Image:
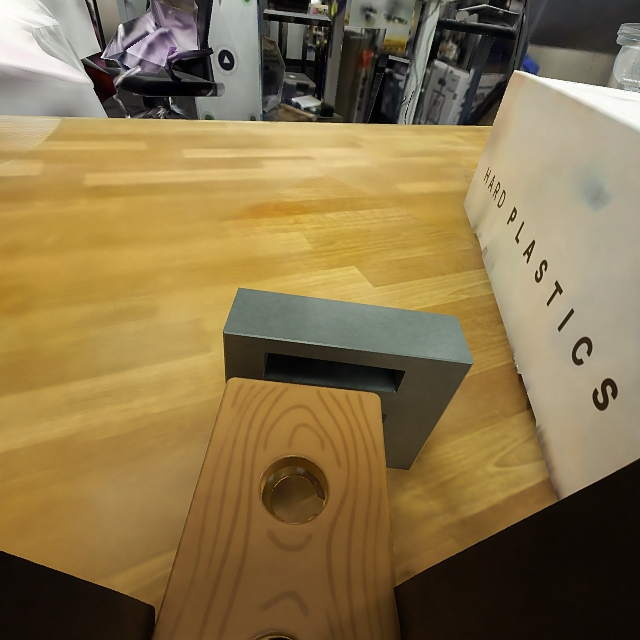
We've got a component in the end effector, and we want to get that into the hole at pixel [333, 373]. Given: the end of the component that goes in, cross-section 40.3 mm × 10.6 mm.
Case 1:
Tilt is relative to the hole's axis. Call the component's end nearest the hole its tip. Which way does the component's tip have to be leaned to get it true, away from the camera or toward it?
Away
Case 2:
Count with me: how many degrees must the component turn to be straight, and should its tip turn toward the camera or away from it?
3 degrees, away from the camera.
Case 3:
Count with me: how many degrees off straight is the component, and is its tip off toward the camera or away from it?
3 degrees, toward the camera.
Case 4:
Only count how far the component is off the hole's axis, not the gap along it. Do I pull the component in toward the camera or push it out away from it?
Push it out away from the camera, 2.1 mm.
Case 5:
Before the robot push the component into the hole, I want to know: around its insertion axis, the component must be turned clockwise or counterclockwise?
Clockwise
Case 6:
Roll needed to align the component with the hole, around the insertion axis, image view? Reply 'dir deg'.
cw 3
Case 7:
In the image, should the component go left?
No
